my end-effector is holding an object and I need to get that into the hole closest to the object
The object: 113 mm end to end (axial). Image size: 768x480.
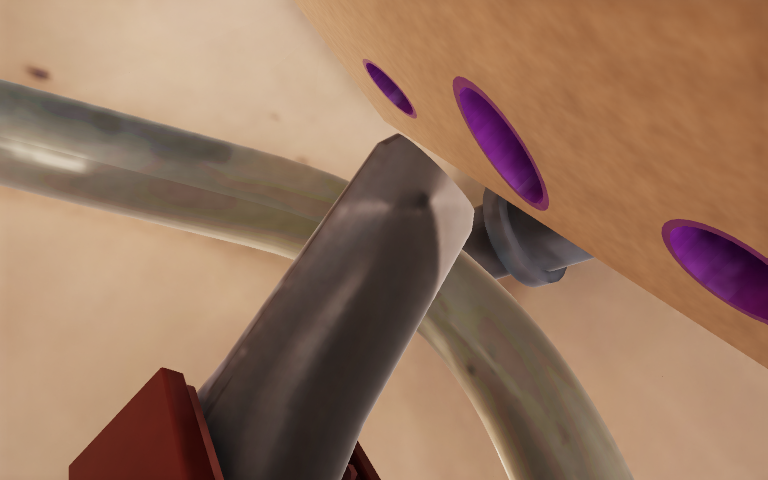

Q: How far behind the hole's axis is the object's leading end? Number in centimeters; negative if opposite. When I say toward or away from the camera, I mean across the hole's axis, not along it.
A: -1.55
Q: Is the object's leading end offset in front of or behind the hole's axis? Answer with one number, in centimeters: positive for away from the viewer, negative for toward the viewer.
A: -1.55
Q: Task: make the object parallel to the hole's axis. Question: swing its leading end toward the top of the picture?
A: no
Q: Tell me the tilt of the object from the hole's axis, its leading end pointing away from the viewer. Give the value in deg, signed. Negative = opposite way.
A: 5
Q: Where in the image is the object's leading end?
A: [438, 176]
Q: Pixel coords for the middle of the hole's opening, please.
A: [502, 151]
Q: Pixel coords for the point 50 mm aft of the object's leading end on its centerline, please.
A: [286, 415]
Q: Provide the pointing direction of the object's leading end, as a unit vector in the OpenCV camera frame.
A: [0.54, -0.84, 0.09]
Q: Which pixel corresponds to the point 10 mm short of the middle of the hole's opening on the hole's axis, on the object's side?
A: [469, 183]
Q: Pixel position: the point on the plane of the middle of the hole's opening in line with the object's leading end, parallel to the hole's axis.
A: [501, 114]
